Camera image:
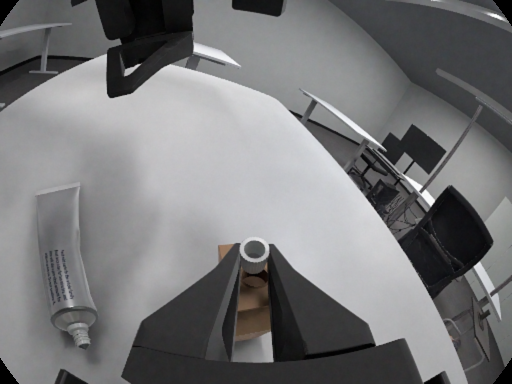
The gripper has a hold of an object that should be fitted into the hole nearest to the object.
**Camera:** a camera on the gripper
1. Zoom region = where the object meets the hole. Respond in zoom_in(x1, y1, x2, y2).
zoom_in(190, 210, 290, 310)
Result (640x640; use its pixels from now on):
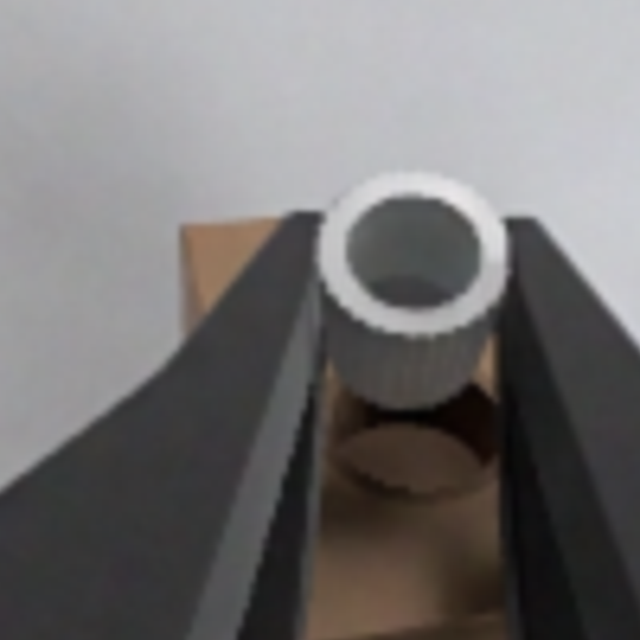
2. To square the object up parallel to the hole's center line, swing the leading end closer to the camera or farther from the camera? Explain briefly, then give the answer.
If it were straight, the object would be seen about 45° from end-on
It's seen about 28° from end-on
Its back end leans 45 - 28 = 17° closer to the camera, so its leading end points farther from the camera
Answer: Closer
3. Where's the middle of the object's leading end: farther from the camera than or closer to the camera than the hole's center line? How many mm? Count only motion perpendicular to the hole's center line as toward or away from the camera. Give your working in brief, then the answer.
Leading end at (403, 342), hole at (416, 423)
Gap along the axis ≈ 10.4 mm
Pushed straight in, it lands at (393, 418)
Its miss has a component of 2.3 px farther from the camera
Scale that way ≈ 7.73 px/mm
Offset = 2.3 / 7.73 = 0.3 mm
Answer: 0.3 mm farther
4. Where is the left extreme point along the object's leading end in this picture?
(323, 331)
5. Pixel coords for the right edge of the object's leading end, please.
(482, 352)
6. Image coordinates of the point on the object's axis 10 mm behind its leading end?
(409, 288)
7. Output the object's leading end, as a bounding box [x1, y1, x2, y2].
[323, 275, 482, 414]
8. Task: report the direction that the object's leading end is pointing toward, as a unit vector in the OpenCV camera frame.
[-0.07, 0.73, 0.68]
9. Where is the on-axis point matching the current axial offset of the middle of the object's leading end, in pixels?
(426, 348)
